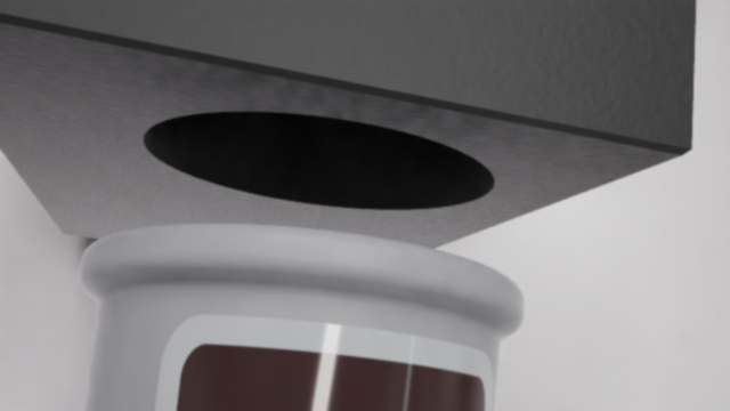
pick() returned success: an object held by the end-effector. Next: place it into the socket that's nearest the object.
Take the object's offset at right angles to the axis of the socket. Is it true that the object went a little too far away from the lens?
No
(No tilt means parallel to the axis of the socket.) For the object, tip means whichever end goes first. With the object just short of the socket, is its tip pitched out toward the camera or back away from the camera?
Back away from the camera
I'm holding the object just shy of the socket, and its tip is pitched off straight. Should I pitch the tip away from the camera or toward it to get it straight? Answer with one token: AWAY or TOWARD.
TOWARD
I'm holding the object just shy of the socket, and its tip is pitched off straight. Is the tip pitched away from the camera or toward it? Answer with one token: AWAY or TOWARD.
AWAY
